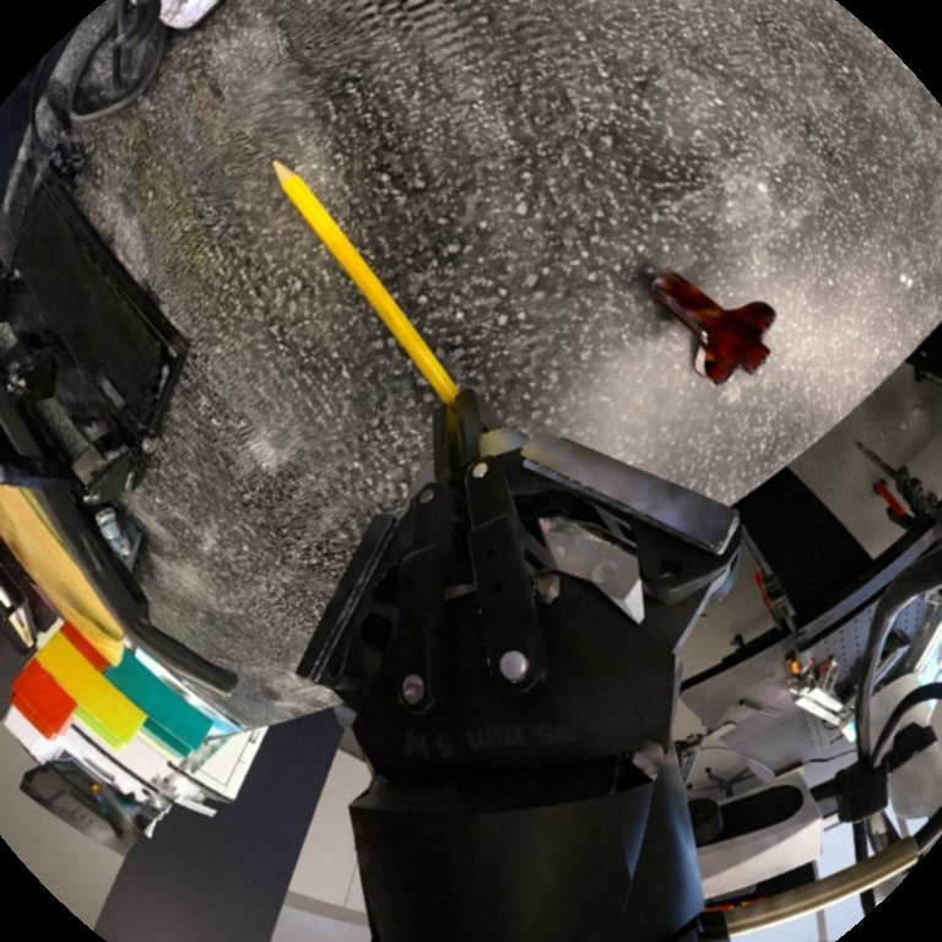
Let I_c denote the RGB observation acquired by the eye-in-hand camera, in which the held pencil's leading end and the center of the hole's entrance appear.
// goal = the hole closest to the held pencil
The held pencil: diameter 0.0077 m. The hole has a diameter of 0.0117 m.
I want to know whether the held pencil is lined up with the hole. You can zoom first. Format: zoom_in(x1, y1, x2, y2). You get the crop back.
zoom_in(500, 480, 630, 610)
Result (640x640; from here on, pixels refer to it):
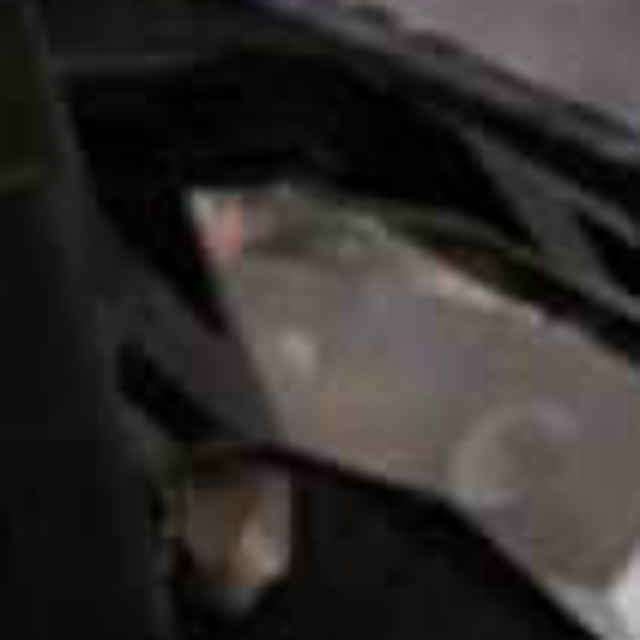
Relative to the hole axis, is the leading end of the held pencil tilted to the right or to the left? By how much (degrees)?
0°
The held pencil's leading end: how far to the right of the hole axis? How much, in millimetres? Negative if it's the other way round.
4.5
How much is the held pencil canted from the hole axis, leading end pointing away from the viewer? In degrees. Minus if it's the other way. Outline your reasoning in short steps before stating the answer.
Leading end at (222, 240)
10 mm back along its center line: (175, 172)
If it were straight, that would be at (169, 165)
The difference has a component of 8.2 px toward the viewer
At about 5.2 px/mm, that's 8.2 / 5.2 = 1.6 mm
Its back end leans asin(1.6 / 10) = 9° that way, so its leading end points away from the viewer
Answer: 9
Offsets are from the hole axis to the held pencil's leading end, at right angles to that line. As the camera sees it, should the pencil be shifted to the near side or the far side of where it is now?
the near side
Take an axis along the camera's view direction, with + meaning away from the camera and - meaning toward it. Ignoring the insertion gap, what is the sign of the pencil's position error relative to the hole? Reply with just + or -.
+
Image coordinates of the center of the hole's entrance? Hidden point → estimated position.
(262, 376)
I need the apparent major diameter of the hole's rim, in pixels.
120
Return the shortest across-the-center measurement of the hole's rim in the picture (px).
68
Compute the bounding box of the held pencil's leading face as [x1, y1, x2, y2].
[190, 212, 254, 268]
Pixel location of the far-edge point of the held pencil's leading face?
(208, 221)
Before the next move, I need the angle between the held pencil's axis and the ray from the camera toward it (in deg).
50
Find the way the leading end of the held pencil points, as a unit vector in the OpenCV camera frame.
[0.54, 0.70, 0.47]
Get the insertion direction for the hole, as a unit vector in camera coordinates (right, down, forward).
[0.57, 0.76, 0.32]
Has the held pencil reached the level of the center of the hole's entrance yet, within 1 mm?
No
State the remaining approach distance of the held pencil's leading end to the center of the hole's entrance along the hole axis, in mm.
13.8 mm
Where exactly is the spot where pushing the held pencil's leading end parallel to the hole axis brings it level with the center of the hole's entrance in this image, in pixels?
(290, 336)
